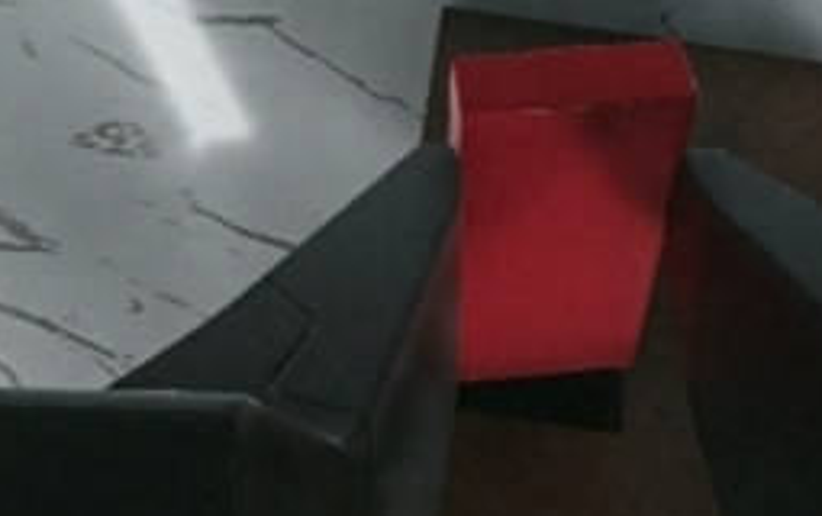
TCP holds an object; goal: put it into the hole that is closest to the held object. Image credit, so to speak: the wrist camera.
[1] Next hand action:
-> Tilt the object's tail end 4.4° to the right and 4.4° away from the viewer, pivoting on its leading end. Twist it 13.4° clockwise, as seen from its tail end. Then slide it straight in.
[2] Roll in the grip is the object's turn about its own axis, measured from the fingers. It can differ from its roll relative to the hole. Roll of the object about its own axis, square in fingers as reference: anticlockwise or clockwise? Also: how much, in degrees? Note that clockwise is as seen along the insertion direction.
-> anticlockwise, 8.2°
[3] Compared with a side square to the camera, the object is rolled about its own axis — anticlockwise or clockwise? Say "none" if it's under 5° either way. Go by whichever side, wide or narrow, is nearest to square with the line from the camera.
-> anticlockwise
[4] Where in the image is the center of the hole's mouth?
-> [527, 386]
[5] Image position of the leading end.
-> [536, 349]
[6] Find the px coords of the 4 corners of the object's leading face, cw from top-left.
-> [443, 331], [619, 314], [633, 368], [451, 385]
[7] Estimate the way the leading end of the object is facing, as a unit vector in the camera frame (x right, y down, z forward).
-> [0.03, 0.67, 0.74]
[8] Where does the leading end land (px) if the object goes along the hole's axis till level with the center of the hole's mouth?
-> [527, 381]
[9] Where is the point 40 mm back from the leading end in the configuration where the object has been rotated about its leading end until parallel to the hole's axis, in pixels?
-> [612, 88]
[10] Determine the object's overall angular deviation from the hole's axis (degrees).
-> 6.3°
